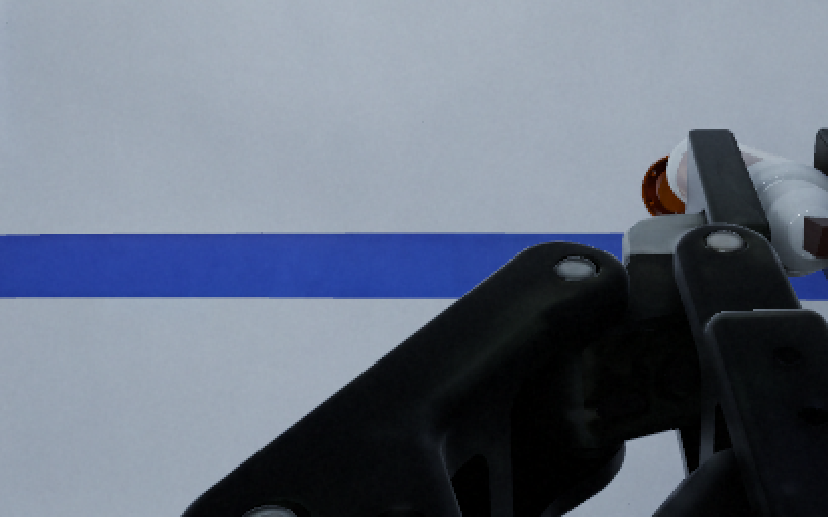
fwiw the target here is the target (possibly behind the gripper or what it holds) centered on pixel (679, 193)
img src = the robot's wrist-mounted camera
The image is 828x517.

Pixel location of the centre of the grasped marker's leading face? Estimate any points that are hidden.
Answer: (703, 170)
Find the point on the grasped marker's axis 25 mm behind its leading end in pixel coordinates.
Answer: (720, 180)
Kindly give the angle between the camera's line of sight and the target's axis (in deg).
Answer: 7
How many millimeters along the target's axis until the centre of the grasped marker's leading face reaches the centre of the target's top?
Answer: Hard to tell when looking along the axis: roughly 1 to 27 mm. A look from the side would help.
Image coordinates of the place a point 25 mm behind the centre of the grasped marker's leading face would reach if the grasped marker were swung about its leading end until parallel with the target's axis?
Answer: (710, 182)
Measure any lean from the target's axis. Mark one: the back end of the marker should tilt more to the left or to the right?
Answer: left
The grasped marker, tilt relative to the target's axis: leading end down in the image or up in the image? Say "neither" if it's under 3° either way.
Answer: neither
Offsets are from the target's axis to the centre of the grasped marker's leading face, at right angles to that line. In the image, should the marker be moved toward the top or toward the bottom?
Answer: Bottom
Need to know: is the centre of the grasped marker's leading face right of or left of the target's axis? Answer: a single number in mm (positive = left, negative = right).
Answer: -5.6
